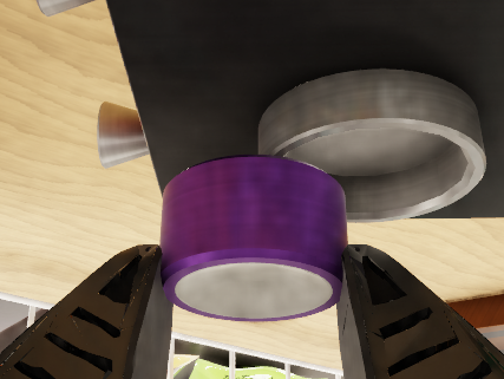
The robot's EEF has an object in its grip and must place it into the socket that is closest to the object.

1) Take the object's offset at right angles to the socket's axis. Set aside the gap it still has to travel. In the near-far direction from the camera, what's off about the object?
It's too near the camera.

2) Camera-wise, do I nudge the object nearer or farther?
farther

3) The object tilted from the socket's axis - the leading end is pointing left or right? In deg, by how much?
0°

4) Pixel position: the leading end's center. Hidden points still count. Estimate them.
(253, 195)

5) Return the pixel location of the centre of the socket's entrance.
(370, 177)

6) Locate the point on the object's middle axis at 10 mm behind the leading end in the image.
(253, 292)

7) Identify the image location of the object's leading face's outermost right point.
(344, 193)

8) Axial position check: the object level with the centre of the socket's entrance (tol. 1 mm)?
no

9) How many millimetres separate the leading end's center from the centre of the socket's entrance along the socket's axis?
3 mm

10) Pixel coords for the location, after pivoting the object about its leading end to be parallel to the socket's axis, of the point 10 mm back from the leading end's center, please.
(253, 293)

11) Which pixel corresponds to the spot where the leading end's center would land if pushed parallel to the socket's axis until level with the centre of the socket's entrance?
(253, 169)

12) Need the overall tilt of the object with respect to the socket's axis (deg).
1°
